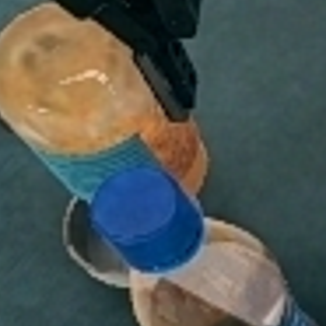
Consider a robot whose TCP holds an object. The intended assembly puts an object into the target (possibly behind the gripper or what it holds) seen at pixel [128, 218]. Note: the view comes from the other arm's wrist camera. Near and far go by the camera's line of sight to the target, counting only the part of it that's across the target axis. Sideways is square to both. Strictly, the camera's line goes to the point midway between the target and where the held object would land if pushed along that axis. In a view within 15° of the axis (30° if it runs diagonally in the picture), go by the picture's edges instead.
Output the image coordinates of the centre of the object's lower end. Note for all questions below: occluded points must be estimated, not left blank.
(145, 170)

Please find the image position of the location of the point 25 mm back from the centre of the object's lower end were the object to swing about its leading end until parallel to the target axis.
(120, 136)

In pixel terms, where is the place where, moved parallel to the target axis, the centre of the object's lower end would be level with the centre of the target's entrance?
(167, 199)

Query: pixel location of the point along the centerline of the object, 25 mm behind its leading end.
(120, 136)

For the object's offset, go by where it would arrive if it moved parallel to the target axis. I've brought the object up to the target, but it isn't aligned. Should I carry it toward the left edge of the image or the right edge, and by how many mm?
The left edge, 22 mm
